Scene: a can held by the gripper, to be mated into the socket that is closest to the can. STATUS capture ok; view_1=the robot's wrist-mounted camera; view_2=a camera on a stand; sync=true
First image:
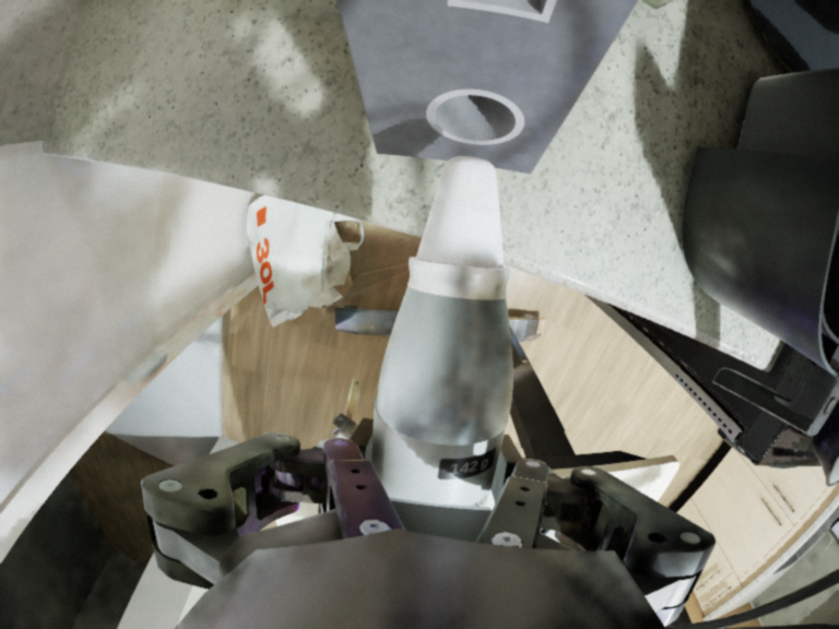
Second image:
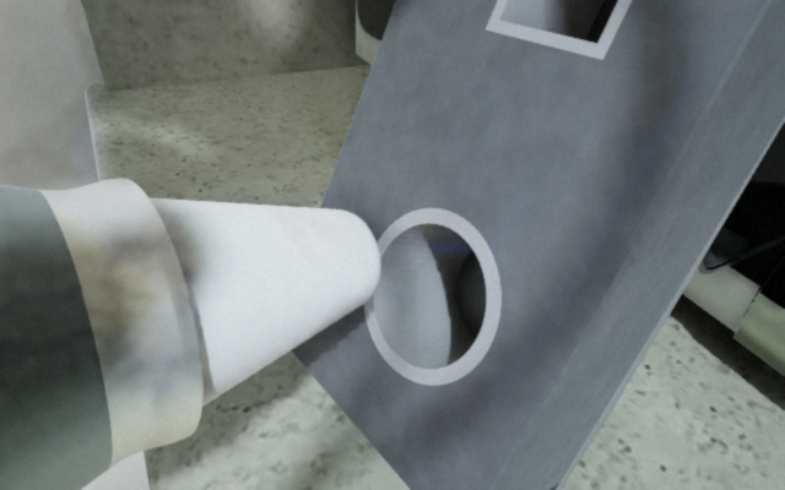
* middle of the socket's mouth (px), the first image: (475, 119)
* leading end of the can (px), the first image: (471, 160)
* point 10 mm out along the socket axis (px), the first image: (473, 139)
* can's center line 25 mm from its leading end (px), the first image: (464, 227)
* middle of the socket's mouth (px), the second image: (424, 295)
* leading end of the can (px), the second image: (358, 255)
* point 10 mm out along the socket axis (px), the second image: (394, 296)
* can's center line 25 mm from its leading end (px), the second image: (233, 287)
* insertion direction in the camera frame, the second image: [0.68, 0.06, 0.73]
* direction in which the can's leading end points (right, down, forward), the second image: [0.74, -0.19, 0.65]
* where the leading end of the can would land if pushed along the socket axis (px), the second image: (437, 259)
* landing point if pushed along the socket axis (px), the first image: (476, 107)
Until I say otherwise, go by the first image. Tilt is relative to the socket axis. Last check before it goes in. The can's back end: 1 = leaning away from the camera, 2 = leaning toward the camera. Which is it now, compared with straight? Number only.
1
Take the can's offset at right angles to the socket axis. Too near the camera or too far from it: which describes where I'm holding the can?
Too near the camera.
